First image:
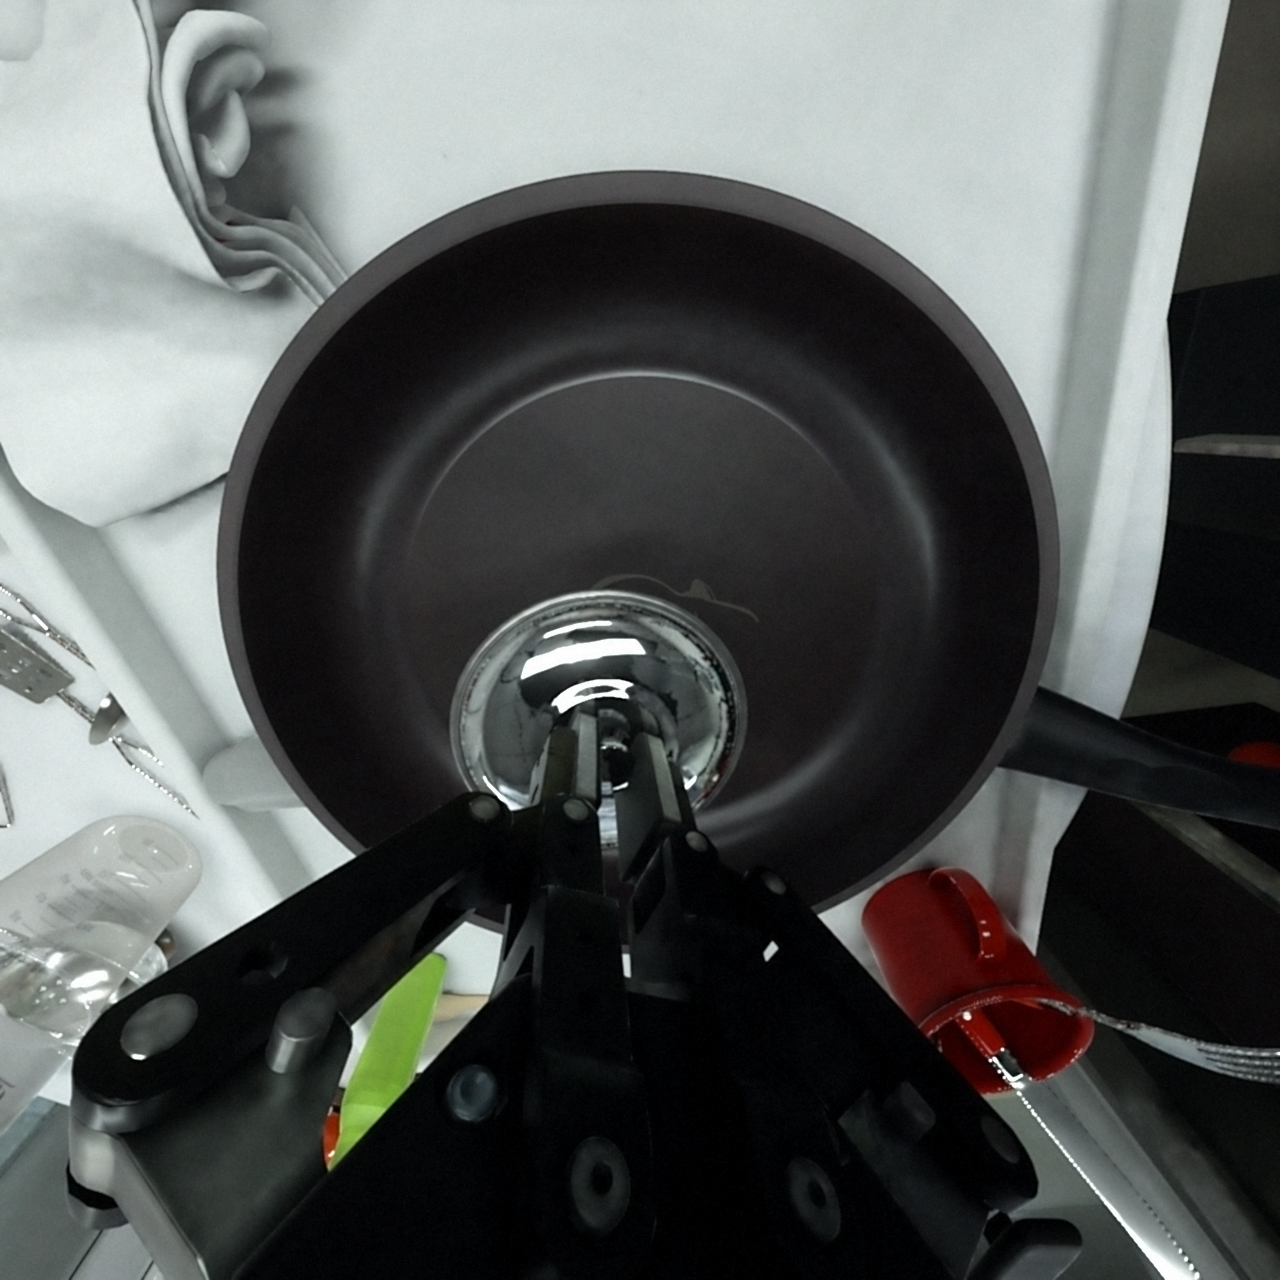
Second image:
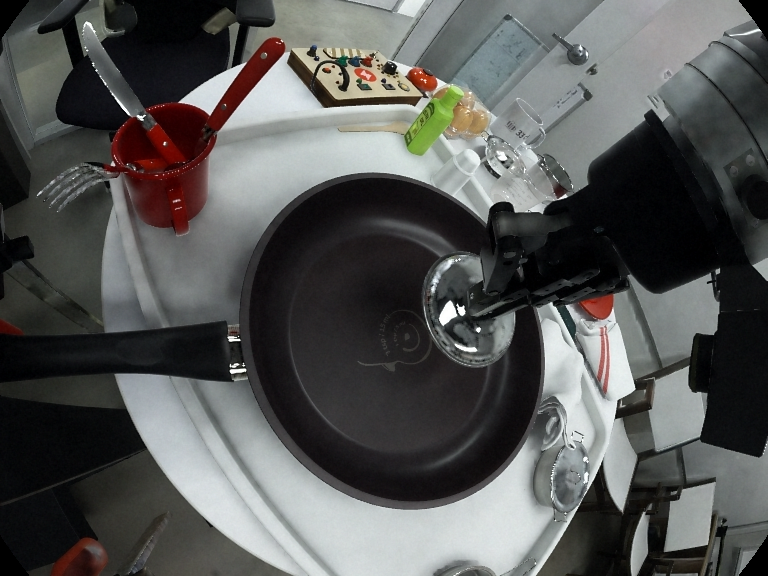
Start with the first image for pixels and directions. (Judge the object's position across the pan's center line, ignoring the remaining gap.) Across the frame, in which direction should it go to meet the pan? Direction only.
right
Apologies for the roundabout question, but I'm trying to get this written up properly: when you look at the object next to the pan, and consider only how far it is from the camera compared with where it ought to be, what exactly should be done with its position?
Move it farther from the camera
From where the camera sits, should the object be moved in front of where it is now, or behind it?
behind
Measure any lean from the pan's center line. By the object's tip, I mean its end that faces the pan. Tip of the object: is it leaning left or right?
Left.
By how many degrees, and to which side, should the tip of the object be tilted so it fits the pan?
6° to the right
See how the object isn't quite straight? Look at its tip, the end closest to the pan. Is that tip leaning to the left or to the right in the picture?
Left
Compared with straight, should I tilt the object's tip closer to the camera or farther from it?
Closer to the camera.
